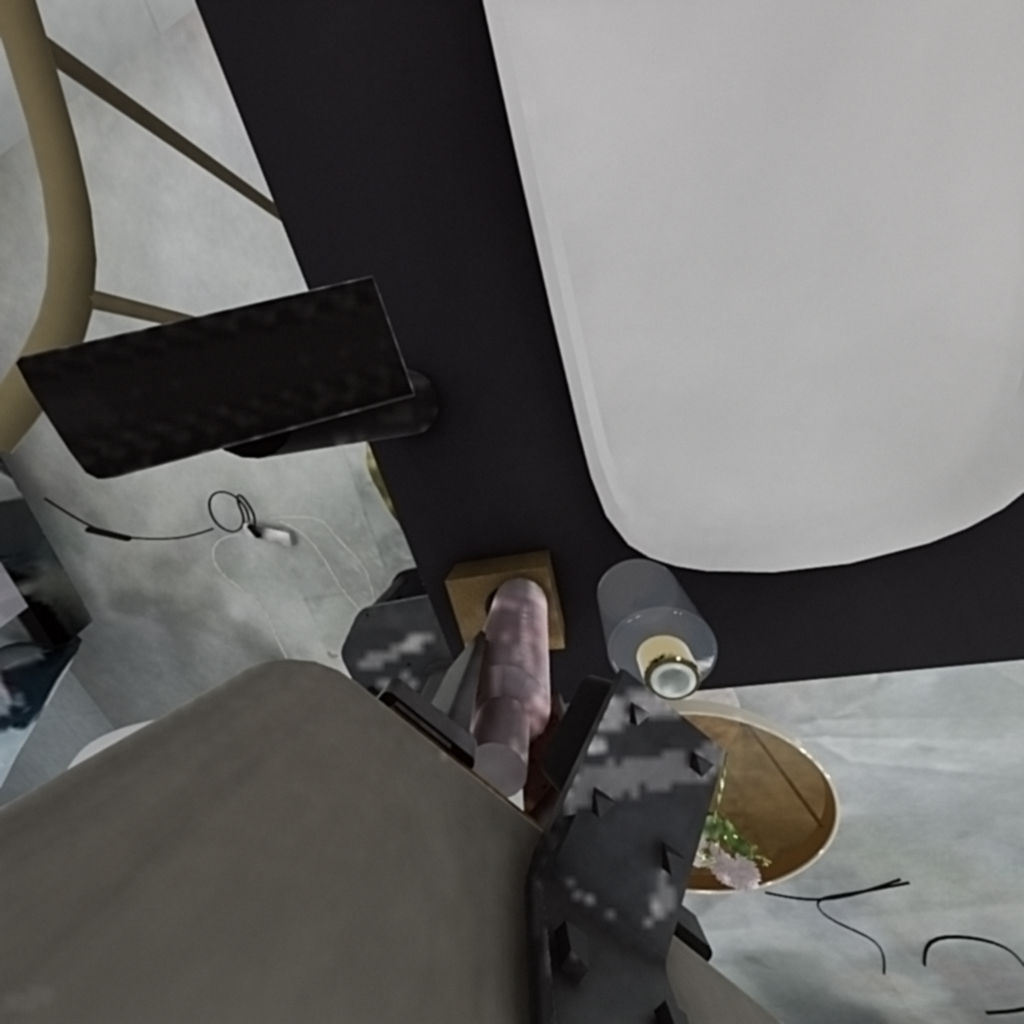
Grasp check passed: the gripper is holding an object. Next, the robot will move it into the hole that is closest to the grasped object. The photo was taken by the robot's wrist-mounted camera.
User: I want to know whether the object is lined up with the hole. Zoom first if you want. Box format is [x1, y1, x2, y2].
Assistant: [350, 510, 720, 880]
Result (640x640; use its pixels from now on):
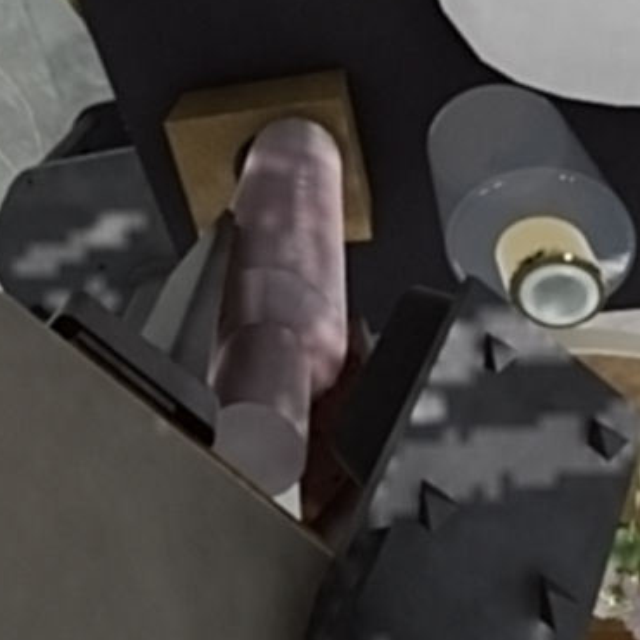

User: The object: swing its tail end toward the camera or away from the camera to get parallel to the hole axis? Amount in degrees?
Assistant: away, 10.5°

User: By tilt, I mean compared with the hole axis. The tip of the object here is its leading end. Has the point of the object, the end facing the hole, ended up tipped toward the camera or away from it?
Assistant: Away from it

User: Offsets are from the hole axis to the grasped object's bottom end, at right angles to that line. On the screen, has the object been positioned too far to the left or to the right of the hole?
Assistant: It has been positioned too far to the right.

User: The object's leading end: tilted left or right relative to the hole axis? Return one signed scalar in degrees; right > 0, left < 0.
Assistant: -1.2

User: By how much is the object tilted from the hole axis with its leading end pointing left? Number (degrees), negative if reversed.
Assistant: 1.2

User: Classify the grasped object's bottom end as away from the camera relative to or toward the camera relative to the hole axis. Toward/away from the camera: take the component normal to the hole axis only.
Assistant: toward

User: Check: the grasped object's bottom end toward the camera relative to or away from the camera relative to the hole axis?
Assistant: toward

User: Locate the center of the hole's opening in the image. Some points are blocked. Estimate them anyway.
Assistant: (280, 172)

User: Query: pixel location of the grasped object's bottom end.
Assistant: (294, 161)

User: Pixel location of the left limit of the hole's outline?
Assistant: (237, 161)

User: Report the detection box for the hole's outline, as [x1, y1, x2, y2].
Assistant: [236, 133, 324, 210]

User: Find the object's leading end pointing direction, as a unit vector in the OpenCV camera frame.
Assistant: [0.09, -0.13, 0.99]

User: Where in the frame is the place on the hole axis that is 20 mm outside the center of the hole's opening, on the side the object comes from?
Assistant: (273, 199)

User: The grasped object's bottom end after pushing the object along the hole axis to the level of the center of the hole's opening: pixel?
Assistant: (296, 154)

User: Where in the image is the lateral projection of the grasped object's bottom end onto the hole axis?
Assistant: (278, 179)

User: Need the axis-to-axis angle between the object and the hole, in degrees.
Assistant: 10.6°
